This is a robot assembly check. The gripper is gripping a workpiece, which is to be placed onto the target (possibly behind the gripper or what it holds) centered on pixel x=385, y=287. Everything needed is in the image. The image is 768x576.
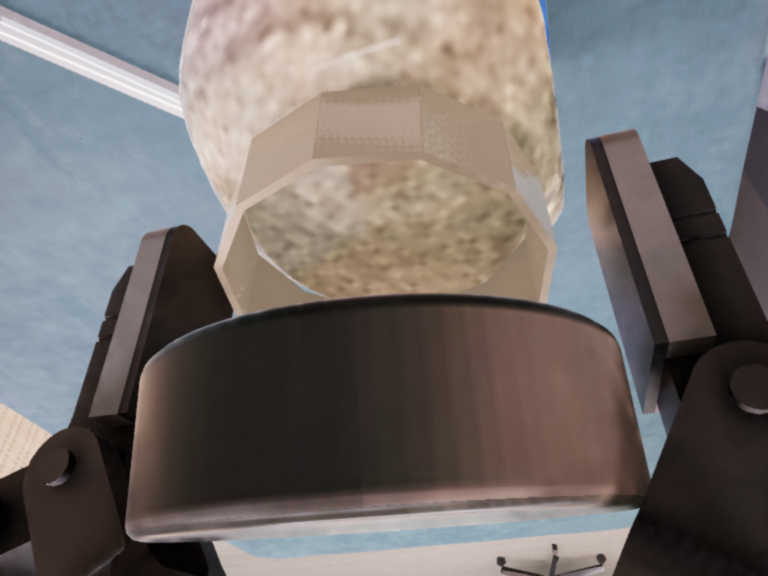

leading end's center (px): (382,376)
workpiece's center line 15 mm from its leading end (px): (389,484)
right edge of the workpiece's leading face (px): (603,363)
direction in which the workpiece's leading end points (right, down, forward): [-0.06, -0.92, 0.39]
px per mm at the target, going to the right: 5.7
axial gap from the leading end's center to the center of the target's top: 21 mm
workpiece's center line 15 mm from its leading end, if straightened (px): (381,476)
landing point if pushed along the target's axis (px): (383,269)

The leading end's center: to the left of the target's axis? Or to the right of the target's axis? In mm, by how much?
0 mm

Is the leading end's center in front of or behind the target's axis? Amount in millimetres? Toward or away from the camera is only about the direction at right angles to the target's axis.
5 mm in front

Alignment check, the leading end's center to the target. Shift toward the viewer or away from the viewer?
away

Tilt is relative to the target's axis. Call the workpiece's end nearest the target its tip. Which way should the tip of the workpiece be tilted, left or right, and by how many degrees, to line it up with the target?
Right, 3.9 degrees

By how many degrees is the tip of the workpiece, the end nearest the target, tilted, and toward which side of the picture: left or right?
3.9° to the left

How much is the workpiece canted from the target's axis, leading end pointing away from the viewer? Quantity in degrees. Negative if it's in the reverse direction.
-16.6

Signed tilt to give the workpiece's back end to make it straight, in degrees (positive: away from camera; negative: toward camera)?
-16.6°

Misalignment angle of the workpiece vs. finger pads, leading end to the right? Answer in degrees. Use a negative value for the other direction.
-0.1
